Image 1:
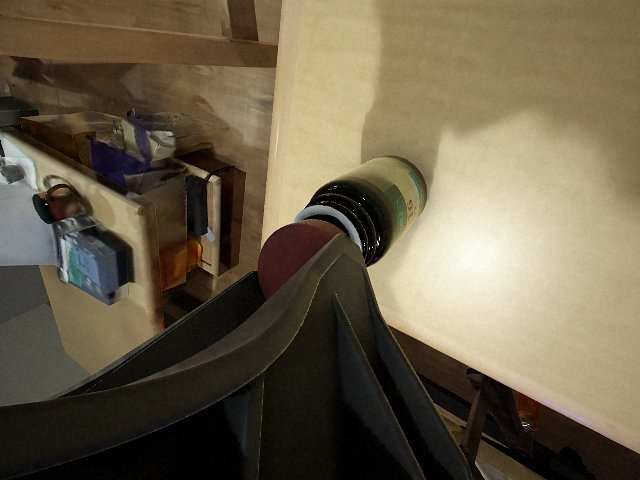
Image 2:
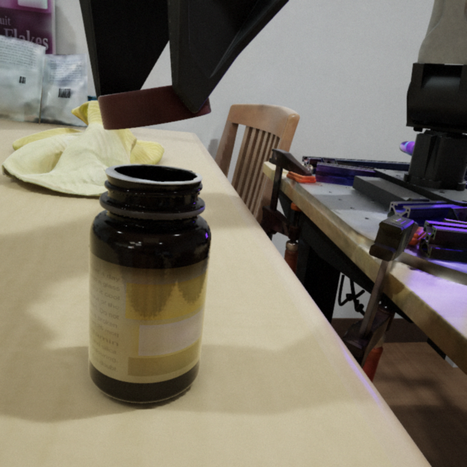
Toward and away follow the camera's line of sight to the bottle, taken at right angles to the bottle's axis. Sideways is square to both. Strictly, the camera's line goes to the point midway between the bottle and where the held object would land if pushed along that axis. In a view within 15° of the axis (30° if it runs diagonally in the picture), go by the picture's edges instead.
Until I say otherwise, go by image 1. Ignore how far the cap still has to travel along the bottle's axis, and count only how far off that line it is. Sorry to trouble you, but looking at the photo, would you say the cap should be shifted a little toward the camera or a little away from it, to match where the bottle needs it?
away
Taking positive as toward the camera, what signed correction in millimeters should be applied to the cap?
-3 mm
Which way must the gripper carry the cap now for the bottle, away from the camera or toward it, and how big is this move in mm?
Away from the camera, 3 mm.
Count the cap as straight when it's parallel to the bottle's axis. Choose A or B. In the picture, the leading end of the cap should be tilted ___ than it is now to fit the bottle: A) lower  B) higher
B
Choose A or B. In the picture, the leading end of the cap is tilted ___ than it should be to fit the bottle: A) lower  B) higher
A
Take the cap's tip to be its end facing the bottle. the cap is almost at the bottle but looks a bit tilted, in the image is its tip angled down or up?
its tip is angled down.
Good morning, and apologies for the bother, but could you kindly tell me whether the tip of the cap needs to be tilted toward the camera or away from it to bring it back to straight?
Toward
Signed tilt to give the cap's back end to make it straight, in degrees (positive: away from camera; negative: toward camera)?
+12.1°
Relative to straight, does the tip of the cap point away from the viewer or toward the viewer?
away
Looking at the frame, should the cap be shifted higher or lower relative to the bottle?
Higher
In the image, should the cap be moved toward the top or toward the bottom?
Top
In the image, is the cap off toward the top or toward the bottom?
Bottom
